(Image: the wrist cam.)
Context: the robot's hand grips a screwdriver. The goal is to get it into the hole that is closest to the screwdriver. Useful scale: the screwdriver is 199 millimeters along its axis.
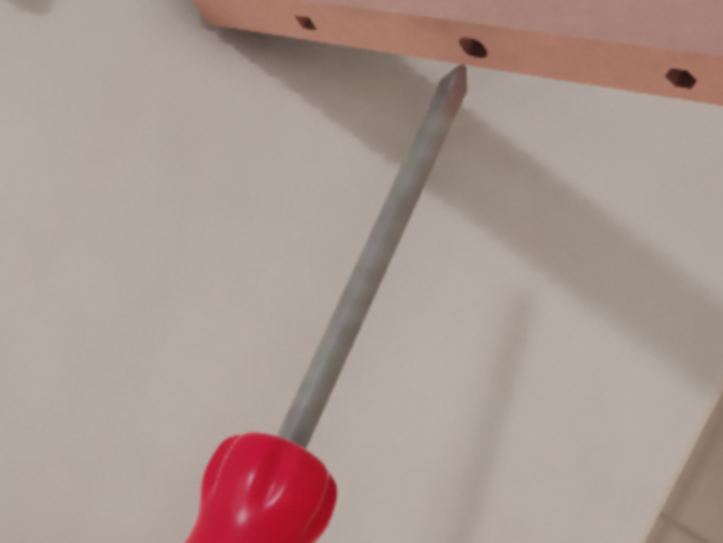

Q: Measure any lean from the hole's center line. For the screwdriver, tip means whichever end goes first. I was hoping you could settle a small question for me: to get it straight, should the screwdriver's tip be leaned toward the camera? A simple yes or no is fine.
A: Yes
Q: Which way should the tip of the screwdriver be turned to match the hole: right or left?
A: Right
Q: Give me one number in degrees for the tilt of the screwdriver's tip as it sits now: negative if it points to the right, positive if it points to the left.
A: +3°
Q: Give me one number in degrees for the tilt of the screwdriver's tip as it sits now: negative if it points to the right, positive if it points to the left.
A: +3°
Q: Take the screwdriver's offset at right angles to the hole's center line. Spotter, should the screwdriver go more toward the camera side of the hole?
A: No
